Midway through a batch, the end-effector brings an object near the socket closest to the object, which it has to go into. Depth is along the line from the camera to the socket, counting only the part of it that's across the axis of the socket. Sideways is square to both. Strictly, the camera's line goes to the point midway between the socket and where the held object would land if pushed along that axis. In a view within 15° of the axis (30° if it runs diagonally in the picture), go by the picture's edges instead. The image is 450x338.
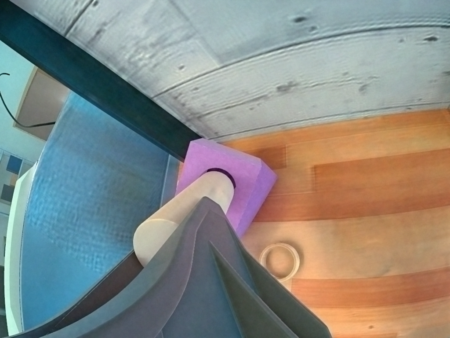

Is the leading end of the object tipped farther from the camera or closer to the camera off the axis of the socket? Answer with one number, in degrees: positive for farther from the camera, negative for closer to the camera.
1

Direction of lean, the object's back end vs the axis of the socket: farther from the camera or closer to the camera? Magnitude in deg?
closer, 1 deg

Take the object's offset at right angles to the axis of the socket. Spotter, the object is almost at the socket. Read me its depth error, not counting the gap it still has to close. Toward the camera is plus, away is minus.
-1.7 mm

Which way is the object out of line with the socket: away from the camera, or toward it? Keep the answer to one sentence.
It is out of line away from the camera.
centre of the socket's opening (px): (216,187)
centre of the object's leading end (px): (214,190)
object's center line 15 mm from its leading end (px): (210,195)
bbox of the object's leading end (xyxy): [196, 170, 234, 208]
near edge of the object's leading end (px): (224,174)
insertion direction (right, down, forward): [0.14, -0.20, 0.97]
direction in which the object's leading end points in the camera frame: [0.16, -0.18, 0.97]
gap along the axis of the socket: 2.0 mm
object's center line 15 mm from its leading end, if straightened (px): (210,196)
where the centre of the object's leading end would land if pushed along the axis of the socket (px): (215,189)
